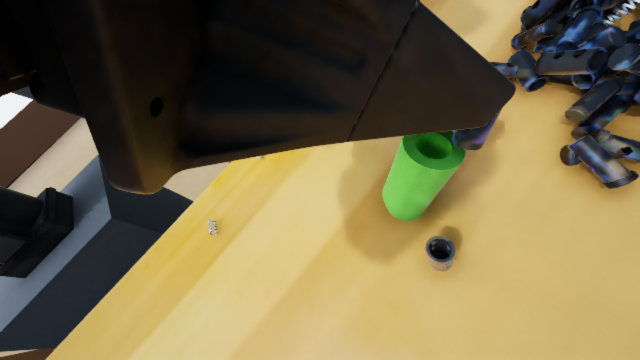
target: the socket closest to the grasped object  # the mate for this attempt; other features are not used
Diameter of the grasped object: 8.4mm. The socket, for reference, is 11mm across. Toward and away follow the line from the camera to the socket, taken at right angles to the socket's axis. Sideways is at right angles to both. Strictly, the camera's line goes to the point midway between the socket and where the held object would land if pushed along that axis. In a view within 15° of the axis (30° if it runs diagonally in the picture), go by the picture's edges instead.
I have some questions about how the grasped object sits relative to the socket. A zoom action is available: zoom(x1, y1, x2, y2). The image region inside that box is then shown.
zoom(380, 80, 540, 240)
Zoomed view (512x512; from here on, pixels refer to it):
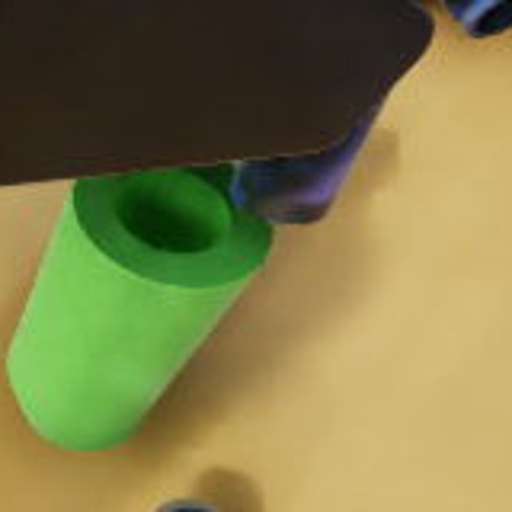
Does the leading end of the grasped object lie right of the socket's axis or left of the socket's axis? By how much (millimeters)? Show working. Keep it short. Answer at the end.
Leading end at x=276, y=202, socket at x=171, y=209
Gap along the axis ≈ 2.5 mm
Pushed straight in, it lands at x=264, y=219
Its miss has a component of 84.5 px right
Scale that way ≈ 11.06 px/mm
Offset = 84.5 / 11.06 = 7.6 mm
Final answer: right, 7.6 mm
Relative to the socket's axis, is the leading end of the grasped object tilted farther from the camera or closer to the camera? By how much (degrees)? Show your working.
Leading end at x=276, y=202
10 mm back along its center line: x=321, y=103
If it were straight, that would be at x=335, y=122
The difference has a component of 16.7 px farther from the camera
At about 7.81 px/mm, that's 16.7 / 7.81 = 2.1 mm
Its rear end leans asin(2.1 / 10) = 12° that way, so its leading end points closer to the camera
Final answer: closer, 12 deg
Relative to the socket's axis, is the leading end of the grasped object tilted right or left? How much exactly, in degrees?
right, 9 deg
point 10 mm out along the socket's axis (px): x=213, y=133
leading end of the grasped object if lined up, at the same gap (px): x=180, y=192
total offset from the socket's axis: 8.6 mm
